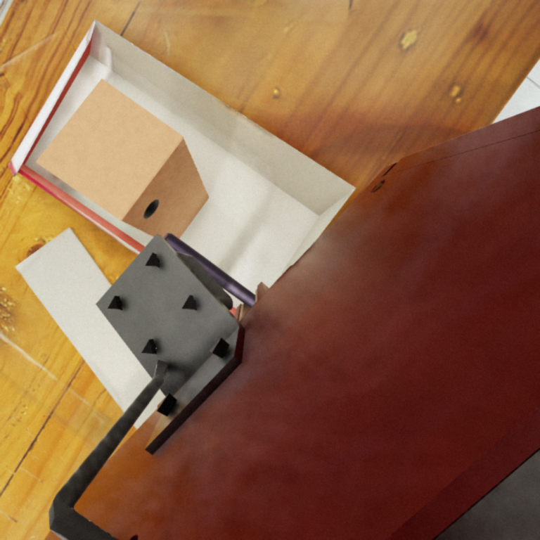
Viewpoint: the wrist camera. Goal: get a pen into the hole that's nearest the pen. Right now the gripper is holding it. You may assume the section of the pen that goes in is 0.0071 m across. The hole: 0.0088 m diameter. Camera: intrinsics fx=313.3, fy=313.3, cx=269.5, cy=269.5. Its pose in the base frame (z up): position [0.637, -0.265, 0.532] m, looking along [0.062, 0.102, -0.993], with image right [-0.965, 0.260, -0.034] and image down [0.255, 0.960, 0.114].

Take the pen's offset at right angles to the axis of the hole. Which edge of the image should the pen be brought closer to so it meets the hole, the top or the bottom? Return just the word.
top
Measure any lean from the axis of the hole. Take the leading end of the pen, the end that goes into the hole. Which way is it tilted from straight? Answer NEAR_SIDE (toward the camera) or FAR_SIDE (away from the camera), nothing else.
NEAR_SIDE
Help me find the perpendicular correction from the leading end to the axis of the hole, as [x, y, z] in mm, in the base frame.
[-5.2, -4.3, -0.9]
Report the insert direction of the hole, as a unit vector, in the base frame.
[0.64, -0.77, 0.00]
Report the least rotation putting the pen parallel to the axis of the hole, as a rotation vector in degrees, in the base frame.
[20, 17, 7]
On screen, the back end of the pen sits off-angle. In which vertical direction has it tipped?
Down
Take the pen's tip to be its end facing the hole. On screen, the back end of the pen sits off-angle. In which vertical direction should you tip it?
Up
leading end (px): (164, 237)
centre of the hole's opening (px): (151, 209)
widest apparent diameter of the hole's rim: 20 px
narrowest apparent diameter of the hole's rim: 8 px
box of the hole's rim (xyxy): [144, 200, 158, 217]
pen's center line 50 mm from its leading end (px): (244, 295)
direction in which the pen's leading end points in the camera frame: [-0.67, -0.56, -0.48]
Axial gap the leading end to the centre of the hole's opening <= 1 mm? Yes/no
no
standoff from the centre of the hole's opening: 11.9 mm
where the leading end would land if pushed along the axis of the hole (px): (142, 221)
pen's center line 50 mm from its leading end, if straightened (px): (256, 300)
